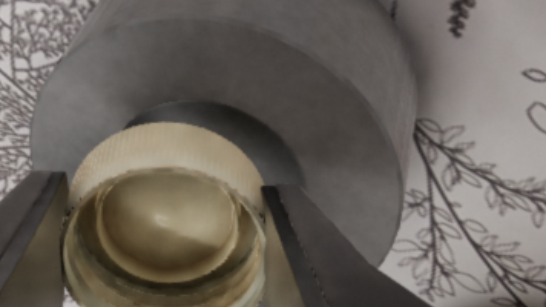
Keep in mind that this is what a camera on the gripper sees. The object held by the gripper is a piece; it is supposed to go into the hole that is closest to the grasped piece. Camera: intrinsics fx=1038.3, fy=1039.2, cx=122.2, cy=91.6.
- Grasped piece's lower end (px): (167, 208)
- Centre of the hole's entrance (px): (206, 183)
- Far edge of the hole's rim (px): (178, 250)
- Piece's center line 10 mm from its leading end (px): (165, 246)
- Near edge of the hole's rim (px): (237, 108)
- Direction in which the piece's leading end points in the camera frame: [0.07, -0.45, 0.89]
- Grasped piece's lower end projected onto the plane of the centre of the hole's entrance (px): (190, 155)

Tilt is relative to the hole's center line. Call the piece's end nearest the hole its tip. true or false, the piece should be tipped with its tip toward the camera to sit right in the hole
true

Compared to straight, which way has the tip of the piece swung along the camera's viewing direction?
Away from the camera

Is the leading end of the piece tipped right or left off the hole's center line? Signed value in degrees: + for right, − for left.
-11

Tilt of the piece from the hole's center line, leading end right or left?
Left

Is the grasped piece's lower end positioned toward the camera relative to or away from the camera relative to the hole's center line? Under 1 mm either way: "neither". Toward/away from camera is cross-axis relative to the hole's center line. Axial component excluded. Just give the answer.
Toward

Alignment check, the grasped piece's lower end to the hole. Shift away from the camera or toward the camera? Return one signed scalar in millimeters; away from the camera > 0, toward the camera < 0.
4.1
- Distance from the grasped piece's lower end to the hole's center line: 5.8 mm
